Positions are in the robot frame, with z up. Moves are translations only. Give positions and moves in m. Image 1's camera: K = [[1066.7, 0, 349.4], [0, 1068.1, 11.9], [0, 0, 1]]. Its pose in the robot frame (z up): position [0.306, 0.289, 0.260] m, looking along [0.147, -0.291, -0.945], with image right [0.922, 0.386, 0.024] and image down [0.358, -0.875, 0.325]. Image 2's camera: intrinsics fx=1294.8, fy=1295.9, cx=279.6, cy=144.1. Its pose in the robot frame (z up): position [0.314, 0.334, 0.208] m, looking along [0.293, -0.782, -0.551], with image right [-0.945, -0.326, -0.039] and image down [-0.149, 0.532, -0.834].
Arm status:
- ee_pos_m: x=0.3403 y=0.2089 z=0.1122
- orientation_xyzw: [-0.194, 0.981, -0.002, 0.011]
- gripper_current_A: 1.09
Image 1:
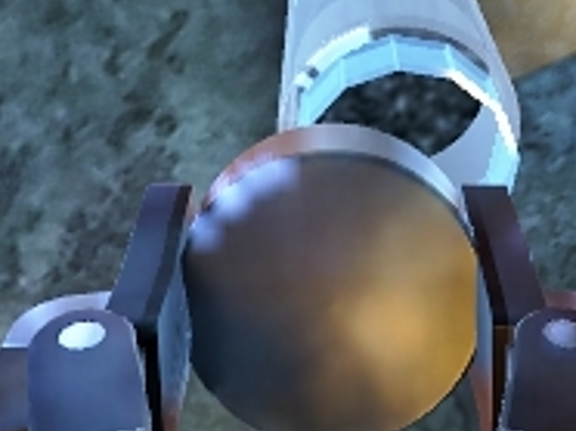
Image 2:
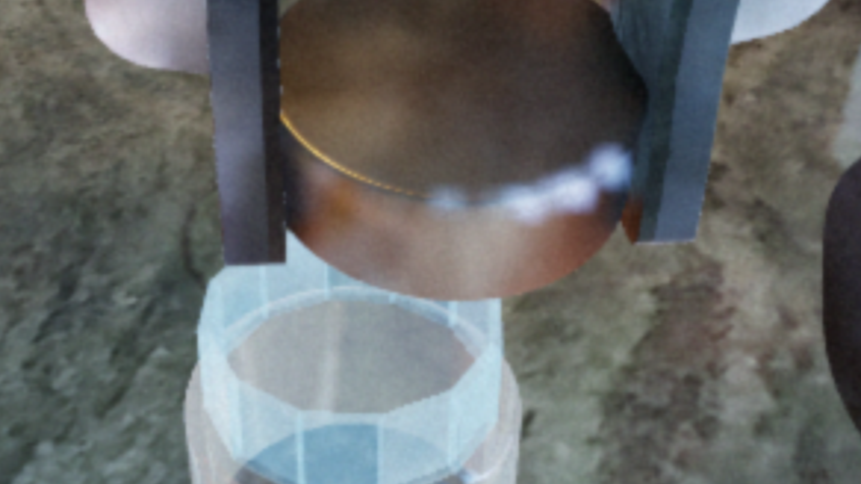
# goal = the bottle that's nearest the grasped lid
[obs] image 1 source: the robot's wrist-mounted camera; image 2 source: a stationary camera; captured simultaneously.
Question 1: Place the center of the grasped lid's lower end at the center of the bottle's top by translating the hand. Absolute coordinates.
x=0.3486 y=0.2201 z=0.0964
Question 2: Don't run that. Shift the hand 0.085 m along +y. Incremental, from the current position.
x=0.0000 y=0.0850 z=0.0000
